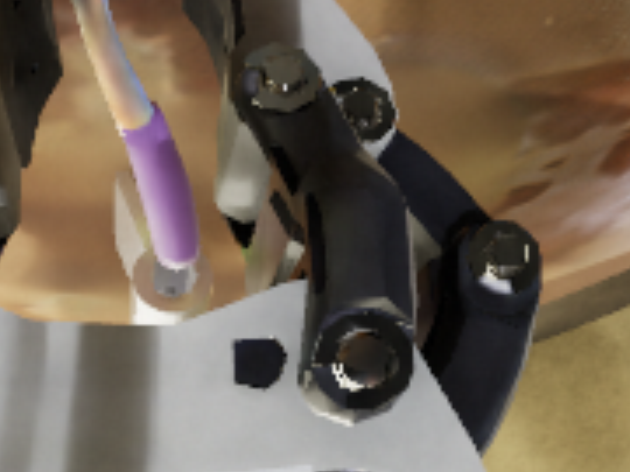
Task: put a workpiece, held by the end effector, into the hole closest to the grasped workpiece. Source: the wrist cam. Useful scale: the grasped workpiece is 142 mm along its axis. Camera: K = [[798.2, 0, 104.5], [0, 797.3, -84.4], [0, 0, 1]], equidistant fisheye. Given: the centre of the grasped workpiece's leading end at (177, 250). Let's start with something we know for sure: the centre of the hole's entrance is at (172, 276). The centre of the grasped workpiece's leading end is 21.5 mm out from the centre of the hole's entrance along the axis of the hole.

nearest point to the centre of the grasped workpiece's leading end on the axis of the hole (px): (177, 241)
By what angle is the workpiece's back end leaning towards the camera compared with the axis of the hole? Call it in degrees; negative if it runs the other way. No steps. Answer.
+3
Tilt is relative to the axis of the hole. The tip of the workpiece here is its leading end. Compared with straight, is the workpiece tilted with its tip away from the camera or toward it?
It's tilted with its tip away from the camera.
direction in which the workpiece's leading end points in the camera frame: [0.16, 0.77, 0.61]
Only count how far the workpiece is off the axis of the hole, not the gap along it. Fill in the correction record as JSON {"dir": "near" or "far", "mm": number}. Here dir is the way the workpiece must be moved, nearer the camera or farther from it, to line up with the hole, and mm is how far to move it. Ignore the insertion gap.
{"dir": "far", "mm": 2.6}
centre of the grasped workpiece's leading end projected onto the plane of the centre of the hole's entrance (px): (173, 284)
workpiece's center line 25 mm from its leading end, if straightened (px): (183, 202)
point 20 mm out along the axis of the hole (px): (176, 244)
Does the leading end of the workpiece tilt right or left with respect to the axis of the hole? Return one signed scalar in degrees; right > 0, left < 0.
+8
